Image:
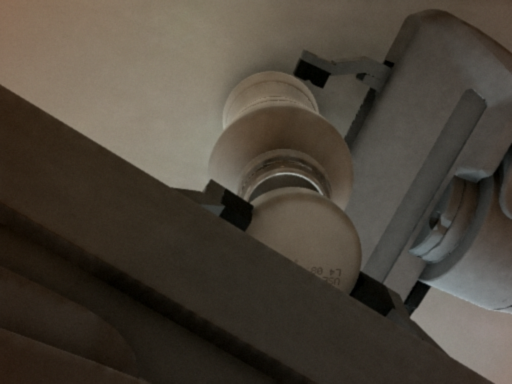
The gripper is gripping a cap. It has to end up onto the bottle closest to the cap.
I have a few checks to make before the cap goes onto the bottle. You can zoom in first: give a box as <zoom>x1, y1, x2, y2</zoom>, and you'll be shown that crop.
<zoom>140, 70, 400, 330</zoom>
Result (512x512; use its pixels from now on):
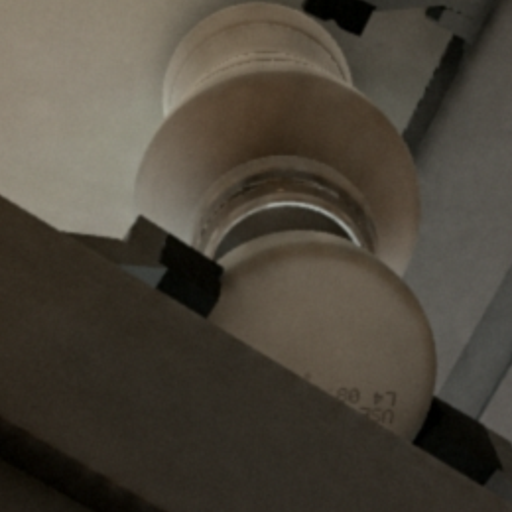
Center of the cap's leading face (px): (297, 353)
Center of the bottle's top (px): (286, 278)
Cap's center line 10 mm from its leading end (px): (306, 369)
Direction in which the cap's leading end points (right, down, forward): [-0.06, -0.13, 0.99]
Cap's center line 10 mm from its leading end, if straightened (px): (302, 382)
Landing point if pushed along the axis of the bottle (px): (282, 260)
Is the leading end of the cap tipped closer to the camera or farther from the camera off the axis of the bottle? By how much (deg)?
Farther, 12 deg
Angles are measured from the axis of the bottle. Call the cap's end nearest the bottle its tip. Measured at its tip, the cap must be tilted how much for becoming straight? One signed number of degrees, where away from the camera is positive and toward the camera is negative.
-12°
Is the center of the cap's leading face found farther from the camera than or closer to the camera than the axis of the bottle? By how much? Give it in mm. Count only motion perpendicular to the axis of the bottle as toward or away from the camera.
Closer, 3.9 mm
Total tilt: 13 deg
